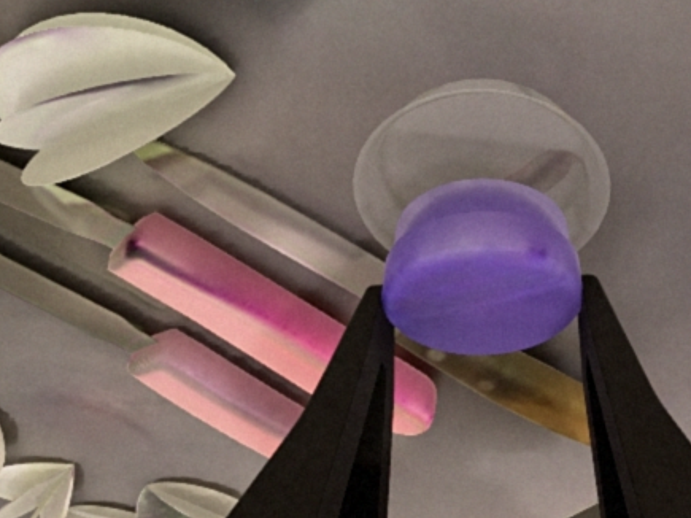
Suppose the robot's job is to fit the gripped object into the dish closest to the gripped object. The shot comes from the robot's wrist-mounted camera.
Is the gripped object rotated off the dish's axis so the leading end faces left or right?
Left

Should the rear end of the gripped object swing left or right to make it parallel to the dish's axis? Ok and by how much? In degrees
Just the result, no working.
Left, 2°

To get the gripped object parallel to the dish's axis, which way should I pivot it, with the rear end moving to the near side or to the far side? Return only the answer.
Near side

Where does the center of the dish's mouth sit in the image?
(481, 197)

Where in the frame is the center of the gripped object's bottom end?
(481, 236)

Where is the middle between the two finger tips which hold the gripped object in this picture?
(483, 292)

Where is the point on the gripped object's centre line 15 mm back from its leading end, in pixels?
(482, 294)

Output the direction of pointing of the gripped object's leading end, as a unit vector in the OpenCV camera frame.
[-0.02, -0.73, 0.68]

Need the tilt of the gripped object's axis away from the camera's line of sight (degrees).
52°

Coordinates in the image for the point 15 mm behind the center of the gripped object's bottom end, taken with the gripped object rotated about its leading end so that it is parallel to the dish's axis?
(480, 289)

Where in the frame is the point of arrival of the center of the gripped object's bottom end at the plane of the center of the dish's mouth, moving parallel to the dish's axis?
(483, 196)
